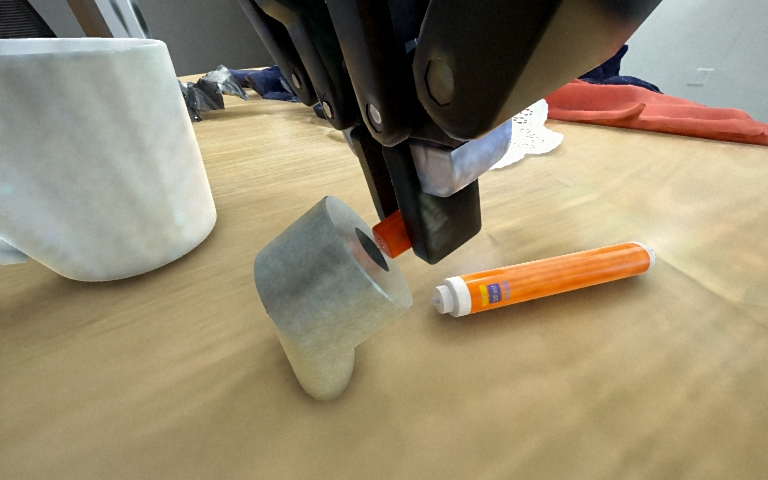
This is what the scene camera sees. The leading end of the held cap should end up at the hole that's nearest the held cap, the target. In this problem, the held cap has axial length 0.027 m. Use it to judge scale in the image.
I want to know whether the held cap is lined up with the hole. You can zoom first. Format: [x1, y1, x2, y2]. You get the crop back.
[320, 200, 420, 300]
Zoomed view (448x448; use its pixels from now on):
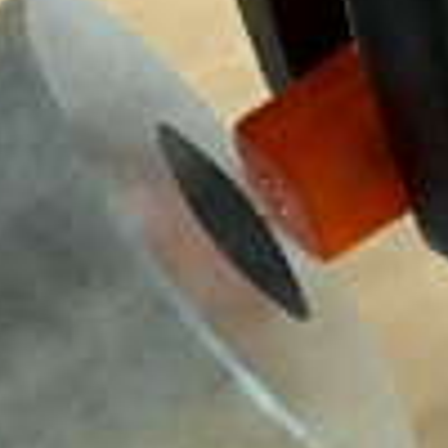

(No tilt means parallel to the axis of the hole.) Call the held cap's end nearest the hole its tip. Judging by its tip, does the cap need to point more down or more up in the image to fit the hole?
down

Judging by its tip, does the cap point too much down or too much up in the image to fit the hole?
up

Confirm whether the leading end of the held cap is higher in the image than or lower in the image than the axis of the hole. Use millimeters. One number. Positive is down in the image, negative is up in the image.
0

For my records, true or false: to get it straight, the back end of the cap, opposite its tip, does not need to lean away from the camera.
True

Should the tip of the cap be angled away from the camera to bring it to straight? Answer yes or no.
yes
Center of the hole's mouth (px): (234, 220)
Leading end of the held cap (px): (275, 197)
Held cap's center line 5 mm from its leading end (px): (334, 158)
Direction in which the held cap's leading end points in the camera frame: [-0.81, 0.52, -0.26]
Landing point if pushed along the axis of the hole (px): (238, 224)
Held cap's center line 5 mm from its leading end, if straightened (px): (334, 152)
